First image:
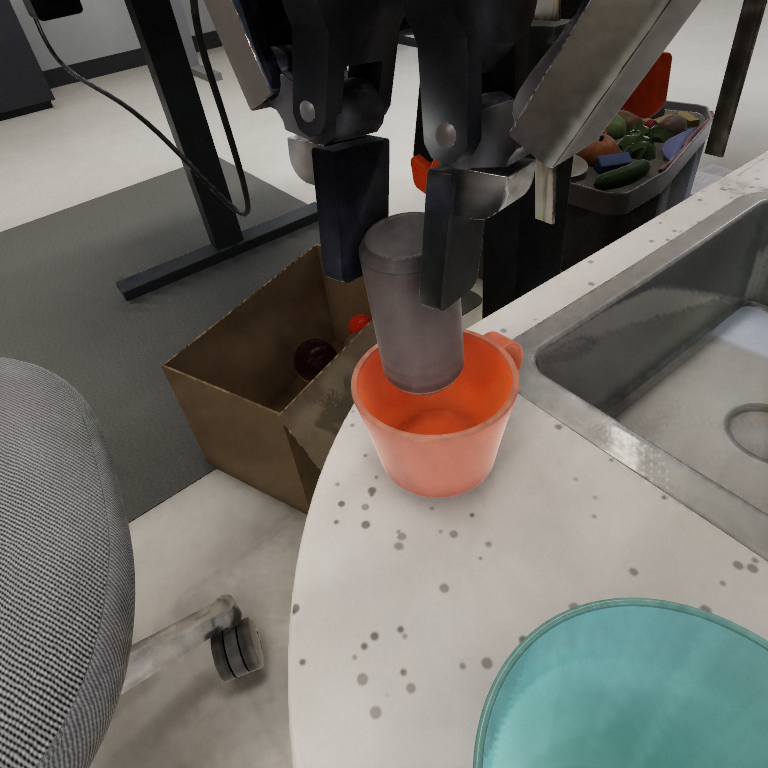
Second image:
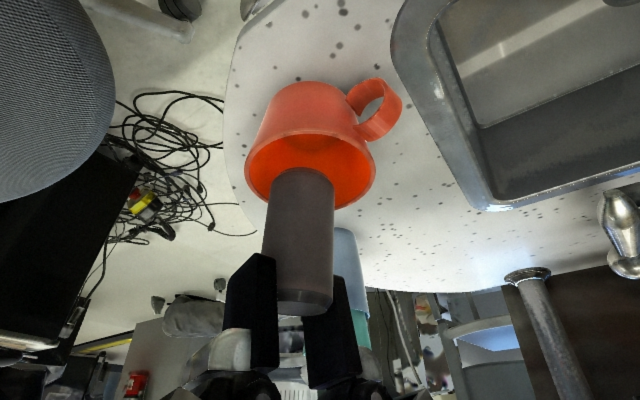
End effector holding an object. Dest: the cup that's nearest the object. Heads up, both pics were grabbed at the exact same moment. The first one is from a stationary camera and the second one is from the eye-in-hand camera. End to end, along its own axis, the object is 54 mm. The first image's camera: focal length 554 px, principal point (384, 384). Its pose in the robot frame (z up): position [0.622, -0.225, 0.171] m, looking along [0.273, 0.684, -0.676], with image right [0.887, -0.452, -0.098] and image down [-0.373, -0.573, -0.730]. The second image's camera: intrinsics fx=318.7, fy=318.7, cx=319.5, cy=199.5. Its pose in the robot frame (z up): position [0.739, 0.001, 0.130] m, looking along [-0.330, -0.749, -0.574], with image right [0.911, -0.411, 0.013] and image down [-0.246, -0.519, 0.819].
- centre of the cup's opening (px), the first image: (433, 376)
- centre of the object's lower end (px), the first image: (424, 370)
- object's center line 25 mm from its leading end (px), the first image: (416, 314)
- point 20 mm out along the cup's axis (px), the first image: (431, 330)
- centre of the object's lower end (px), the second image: (303, 183)
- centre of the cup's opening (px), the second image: (310, 179)
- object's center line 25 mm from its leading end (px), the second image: (299, 234)
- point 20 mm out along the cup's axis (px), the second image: (310, 217)
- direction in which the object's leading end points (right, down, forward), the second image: [0.04, -0.86, 0.52]
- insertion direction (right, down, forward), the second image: [-0.01, -0.82, 0.57]
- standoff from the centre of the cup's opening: 2.8 mm
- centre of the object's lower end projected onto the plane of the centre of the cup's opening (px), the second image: (303, 178)
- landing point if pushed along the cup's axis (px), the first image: (424, 375)

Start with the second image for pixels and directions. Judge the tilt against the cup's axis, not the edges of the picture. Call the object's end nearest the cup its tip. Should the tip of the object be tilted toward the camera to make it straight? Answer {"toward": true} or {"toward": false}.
{"toward": false}

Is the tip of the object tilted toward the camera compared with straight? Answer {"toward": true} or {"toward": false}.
{"toward": true}

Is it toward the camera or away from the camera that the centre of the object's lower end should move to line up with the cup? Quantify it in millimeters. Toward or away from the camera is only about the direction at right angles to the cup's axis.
away, 0.5 mm

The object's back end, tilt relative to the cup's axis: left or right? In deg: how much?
left, 3°

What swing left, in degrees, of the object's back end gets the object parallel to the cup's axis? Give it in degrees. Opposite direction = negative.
-3

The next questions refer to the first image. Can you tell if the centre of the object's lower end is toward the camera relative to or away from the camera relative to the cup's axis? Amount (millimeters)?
away, 0.4 mm

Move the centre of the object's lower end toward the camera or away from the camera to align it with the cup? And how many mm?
toward, 0.4 mm
